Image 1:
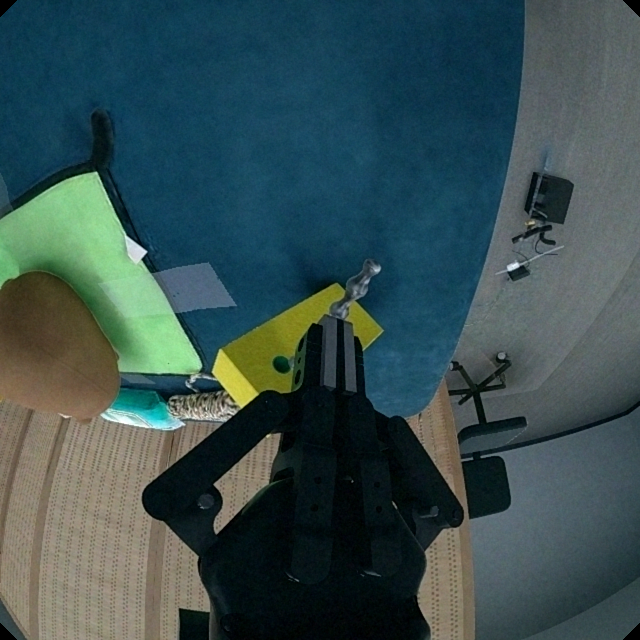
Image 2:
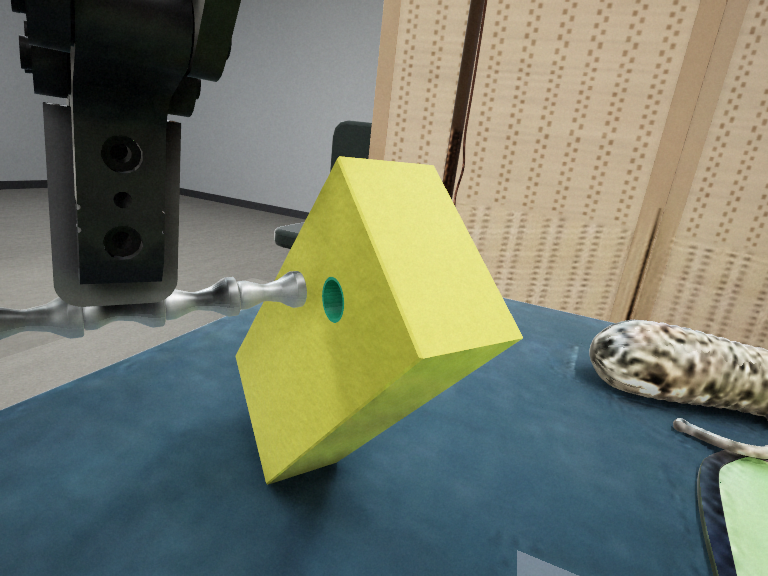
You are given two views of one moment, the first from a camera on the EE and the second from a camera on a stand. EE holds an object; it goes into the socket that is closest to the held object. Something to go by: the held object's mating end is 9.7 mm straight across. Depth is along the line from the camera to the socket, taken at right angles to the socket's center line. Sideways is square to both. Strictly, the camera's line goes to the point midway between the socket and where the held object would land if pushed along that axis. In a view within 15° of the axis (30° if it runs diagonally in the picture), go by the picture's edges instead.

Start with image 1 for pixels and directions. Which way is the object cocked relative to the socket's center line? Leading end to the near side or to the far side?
near side

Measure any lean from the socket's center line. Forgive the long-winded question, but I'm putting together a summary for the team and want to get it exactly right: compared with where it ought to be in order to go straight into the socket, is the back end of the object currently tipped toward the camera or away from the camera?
Away
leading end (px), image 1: (295, 364)
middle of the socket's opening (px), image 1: (281, 364)
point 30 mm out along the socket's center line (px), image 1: (301, 338)
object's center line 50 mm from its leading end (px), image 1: (335, 313)
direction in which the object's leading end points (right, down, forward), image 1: [-0.44, 0.59, 0.68]
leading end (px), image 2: (300, 288)
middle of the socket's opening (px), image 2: (332, 299)
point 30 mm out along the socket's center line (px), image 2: (218, 311)
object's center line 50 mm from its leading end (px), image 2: (80, 312)
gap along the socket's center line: 7 mm
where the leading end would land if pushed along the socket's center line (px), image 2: (322, 286)
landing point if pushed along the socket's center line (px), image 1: (291, 369)
